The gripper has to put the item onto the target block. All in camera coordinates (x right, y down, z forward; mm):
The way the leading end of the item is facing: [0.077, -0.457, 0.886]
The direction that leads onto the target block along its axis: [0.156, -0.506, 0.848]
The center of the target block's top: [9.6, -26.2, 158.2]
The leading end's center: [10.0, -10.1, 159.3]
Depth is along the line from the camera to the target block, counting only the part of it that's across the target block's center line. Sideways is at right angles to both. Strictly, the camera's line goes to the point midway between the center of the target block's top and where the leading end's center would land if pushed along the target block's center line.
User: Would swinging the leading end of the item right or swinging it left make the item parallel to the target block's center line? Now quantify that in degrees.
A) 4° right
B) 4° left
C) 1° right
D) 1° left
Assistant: A
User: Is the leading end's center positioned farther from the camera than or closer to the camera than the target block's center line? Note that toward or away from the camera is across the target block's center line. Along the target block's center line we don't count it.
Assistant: Farther
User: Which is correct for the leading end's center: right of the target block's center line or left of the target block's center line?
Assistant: Right
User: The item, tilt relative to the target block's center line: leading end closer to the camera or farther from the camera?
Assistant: Farther
